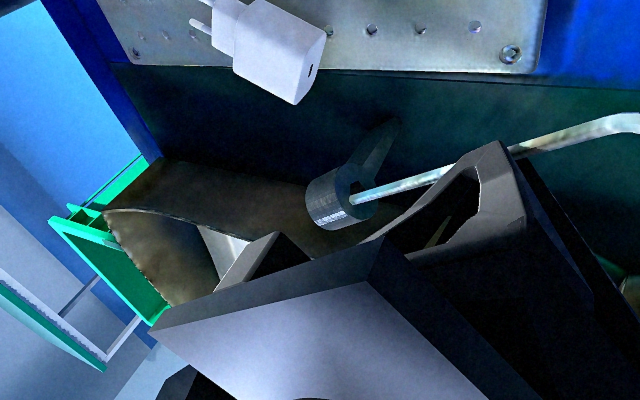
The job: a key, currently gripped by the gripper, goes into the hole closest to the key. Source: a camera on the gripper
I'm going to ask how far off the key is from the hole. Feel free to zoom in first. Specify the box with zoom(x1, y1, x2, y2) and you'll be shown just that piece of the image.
zoom(300, 160, 400, 260)
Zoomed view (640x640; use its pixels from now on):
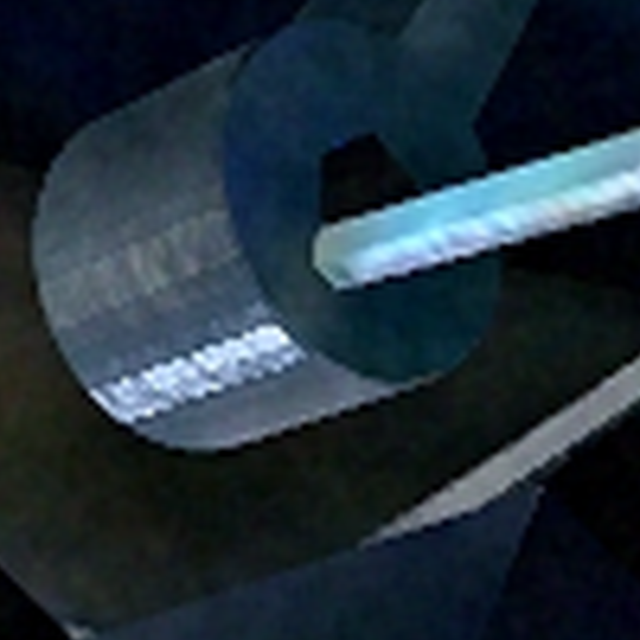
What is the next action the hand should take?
Tilt the key's back end 3.1° toward the top of the picture and 7.1° to the far side, pivoting on its leading end. Shift the key 3 mm toward the top of the picture and 7 mm to the far side. Then guide it straight in.
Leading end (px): (340, 255)
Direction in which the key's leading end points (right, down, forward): [-0.53, 0.17, 0.83]
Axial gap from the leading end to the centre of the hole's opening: 1 mm
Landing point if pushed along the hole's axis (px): (330, 259)
